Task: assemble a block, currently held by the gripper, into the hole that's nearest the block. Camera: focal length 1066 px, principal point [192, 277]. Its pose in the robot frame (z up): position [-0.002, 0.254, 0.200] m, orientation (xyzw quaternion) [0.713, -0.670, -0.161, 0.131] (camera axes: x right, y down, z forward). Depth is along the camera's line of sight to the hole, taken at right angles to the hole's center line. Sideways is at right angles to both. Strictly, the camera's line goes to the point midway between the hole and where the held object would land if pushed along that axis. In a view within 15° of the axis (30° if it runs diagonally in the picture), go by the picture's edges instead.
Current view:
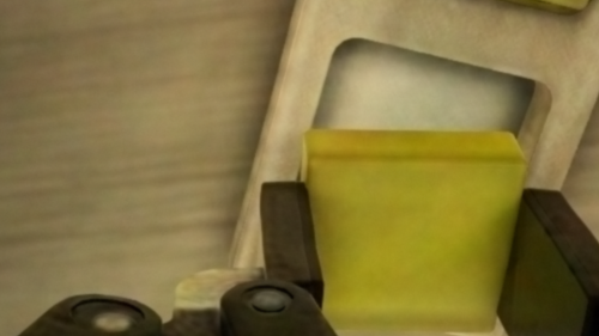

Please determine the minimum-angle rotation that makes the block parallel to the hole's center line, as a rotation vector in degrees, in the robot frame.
[-2, 10, 0]

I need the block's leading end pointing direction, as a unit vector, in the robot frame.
[0.18, 0.04, -0.98]

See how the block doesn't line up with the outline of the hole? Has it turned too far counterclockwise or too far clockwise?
counterclockwise

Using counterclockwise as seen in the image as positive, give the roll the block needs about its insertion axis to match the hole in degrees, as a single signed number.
-12

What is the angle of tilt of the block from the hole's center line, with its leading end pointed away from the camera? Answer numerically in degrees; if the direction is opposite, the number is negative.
-10

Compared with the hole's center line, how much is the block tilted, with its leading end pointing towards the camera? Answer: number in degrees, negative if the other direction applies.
10

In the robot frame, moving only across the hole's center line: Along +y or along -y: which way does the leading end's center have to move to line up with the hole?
-y

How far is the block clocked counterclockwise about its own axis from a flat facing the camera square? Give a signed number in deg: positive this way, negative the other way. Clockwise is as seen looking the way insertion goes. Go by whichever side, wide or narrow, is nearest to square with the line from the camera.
-19
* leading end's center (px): [397, 216]
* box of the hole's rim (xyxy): [279, 32, 559, 286]
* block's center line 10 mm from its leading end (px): [405, 249]
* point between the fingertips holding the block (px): [400, 240]
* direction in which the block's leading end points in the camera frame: [0.02, -0.56, 0.83]
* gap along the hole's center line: 20.2 mm
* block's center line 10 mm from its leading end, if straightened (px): [405, 238]
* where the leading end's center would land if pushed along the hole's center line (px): [383, 177]
